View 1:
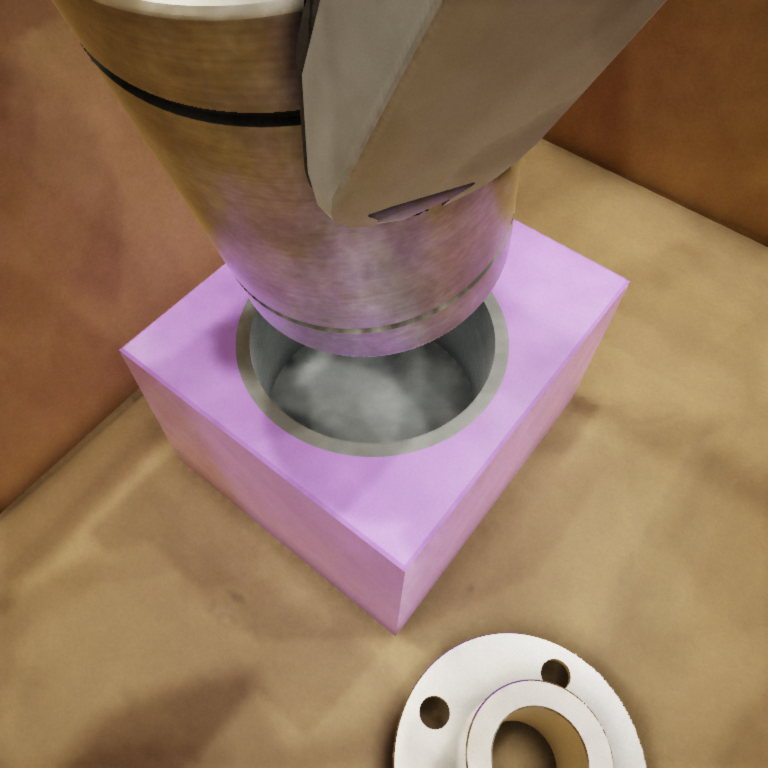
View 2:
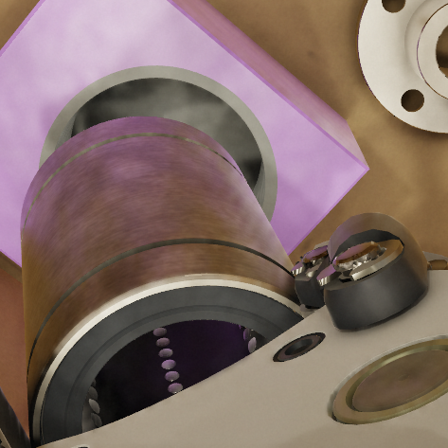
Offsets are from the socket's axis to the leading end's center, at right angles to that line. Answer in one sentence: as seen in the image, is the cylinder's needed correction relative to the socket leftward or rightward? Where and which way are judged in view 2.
Its needed correction is rightward.
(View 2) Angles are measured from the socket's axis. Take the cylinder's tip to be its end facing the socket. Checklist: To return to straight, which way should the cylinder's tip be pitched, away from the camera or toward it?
The tip should be pitched 4.3° away from the camera.
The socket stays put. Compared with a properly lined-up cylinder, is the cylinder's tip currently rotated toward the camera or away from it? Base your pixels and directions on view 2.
The tip is rotated 4.3° toward the camera.
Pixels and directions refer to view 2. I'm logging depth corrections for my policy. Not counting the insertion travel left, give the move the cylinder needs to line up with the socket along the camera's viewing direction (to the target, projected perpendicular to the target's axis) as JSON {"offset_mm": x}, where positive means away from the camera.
{"offset_mm": -1}
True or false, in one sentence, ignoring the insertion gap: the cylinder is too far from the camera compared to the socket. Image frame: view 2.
True, it is too far from the camera.
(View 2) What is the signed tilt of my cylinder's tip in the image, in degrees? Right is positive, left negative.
-14.0°
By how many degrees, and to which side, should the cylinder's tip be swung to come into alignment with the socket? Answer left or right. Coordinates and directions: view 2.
14.0 degrees, right
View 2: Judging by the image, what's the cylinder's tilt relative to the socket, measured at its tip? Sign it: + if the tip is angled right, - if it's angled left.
-14.0°
